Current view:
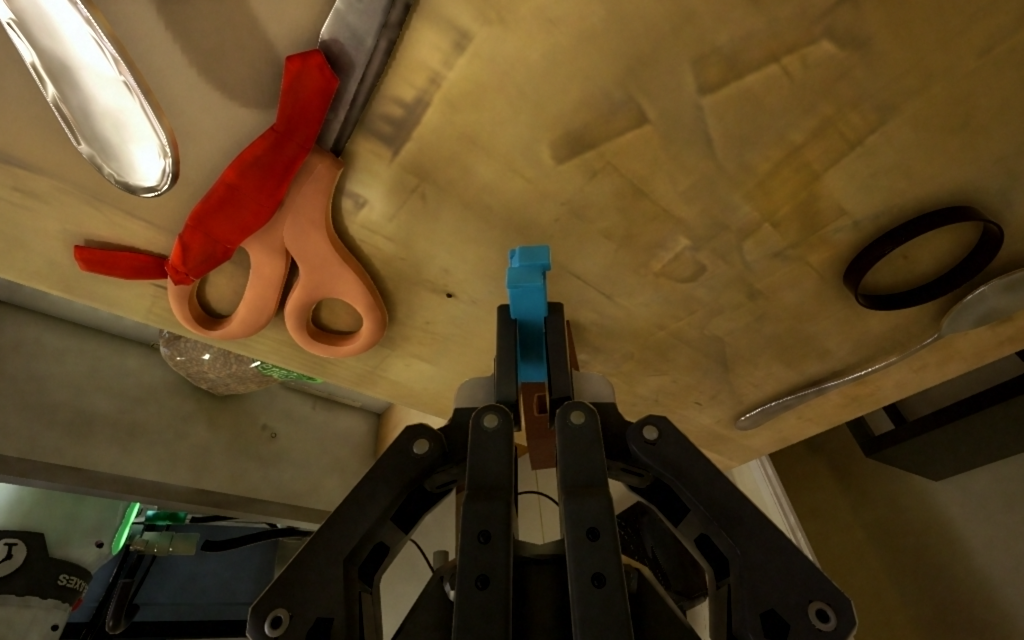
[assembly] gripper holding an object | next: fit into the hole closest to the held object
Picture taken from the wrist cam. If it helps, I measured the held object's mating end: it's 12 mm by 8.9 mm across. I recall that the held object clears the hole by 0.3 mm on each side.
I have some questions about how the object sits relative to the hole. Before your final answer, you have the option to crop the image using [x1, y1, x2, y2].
[460, 280, 640, 460]
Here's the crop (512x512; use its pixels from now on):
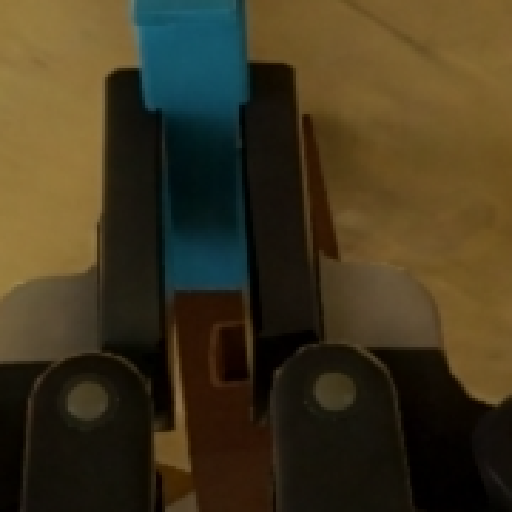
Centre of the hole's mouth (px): [256, 350]
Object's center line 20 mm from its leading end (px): [204, 170]
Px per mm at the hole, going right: 6.6
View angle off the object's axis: 36°
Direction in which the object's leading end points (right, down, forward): [0.08, 0.67, 0.74]
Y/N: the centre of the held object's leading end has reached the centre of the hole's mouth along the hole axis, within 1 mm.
No
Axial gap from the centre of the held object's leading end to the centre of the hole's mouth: 27.6 mm
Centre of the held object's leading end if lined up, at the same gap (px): [246, 245]
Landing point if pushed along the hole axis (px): [224, 368]
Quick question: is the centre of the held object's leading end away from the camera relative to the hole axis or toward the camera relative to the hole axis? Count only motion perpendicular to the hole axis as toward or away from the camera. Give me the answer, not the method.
Toward
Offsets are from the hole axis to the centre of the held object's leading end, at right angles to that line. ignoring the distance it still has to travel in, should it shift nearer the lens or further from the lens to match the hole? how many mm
further from the lens, 2.6 mm
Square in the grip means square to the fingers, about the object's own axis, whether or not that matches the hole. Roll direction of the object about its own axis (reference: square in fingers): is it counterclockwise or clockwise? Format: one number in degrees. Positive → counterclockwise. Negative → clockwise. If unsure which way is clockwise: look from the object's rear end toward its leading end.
-1
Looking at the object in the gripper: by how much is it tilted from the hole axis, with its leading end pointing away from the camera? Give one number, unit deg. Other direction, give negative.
-1
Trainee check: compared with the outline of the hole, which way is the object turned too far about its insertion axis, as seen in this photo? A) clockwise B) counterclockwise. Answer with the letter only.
A
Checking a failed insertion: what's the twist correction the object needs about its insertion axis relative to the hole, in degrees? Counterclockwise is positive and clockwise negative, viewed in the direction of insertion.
6°
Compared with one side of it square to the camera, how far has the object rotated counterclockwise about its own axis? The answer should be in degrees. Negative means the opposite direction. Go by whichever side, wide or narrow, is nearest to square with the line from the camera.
-3
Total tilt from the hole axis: 2°
